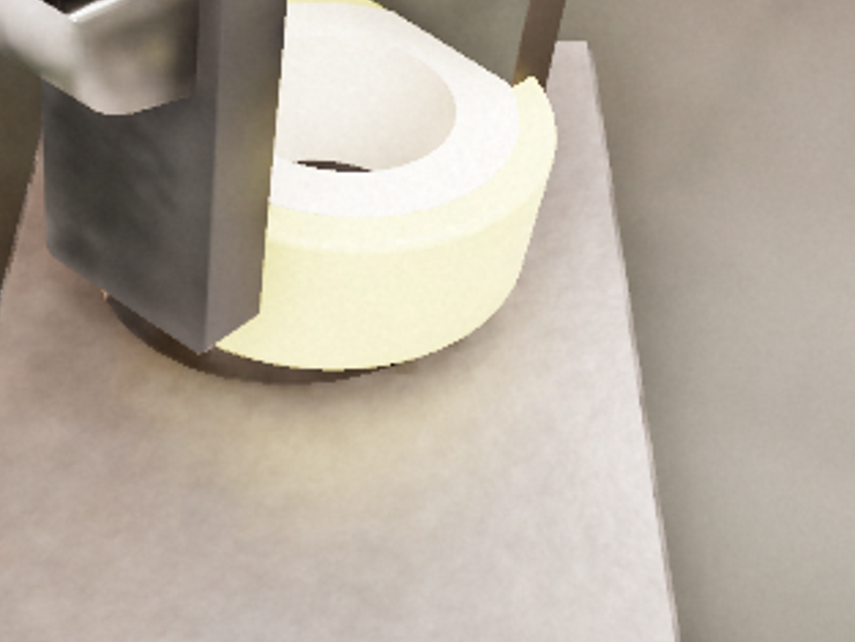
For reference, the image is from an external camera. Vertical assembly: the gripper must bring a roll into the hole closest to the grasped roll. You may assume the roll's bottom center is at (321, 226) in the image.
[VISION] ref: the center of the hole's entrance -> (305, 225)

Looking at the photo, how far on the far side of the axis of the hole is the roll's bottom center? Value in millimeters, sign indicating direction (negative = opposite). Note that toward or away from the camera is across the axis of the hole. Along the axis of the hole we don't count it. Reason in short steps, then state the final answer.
Bottom at (321, 226), hole at (305, 225)
Gap along the axis ≈ 3.3 mm
Pushed straight in, it lands at (322, 247)
Its miss has a component of 23.0 px nearer to the camera
Scale that way ≈ 6.9 px/mm
Offset = 23.0 / 6.9 = 3.3 mm
Answer: -3.3

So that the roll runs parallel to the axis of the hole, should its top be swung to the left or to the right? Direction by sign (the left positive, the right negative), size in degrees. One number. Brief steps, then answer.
Bottom at (321, 226)
10 mm back along its center line: (334, 153)
If it were straight, that would be at (320, 157)
The difference has a component of 14.0 px to the right
At about 10.13 px/mm, that's 14.0 / 10.13 = 1.4 mm
Its top leans asin(1.4 / 10) = 8° that way, so its bottom points to the left
Answer: 8

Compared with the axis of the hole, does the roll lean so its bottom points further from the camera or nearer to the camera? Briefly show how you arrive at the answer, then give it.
Bottom at (321, 226)
10 mm back along its center line: (334, 153)
If it were straight, that would be at (320, 157)
The difference has a component of 3.8 px further from the camera
At about 7.04 px/mm, that's 3.8 / 7.04 = 0.5 mm
Its top leans asin(0.5 / 10) = 3° that way, so its bottom points nearer to the camera
Answer: nearer

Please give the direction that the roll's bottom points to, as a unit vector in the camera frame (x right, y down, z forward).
[-0.13, 0.71, 0.69]
